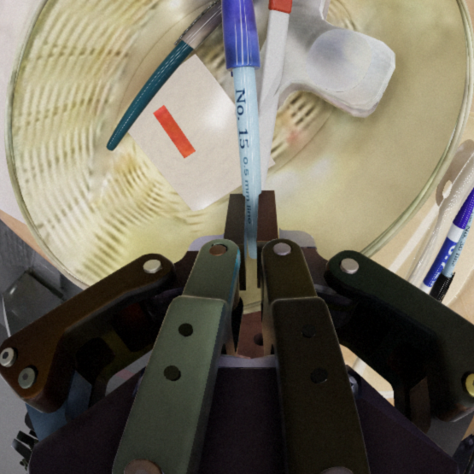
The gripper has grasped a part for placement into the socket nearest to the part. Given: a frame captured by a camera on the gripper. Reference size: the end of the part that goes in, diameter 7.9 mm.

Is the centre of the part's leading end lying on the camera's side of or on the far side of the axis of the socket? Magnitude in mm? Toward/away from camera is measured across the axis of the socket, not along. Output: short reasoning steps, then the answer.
Leading end at (254, 256), socket at (261, 339)
Gap along the axis ≈ 66.4 mm
Pushed straight in, it lands at (248, 336)
Its miss has a component of 1.2 px away from the camera
Scale that way ≈ 1.21 px/mm
Offset = 1.2 / 1.21 = 1.0 mm
Answer: far side, 1.0 mm

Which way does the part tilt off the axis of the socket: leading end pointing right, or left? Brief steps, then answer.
Leading end at (254, 256)
50 mm back along its center line: (250, 151)
If it were straight, that would be at (260, 153)
The difference has a component of 10.8 px left
At about 2.49 px/mm, that's 10.8 / 2.49 = 4.3 mm
Its rear end leans asin(4.3 / 50) = 5° that way, so its leading end points right
Answer: right
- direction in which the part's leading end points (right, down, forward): [0.07, 0.90, 0.44]
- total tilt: 6 degrees
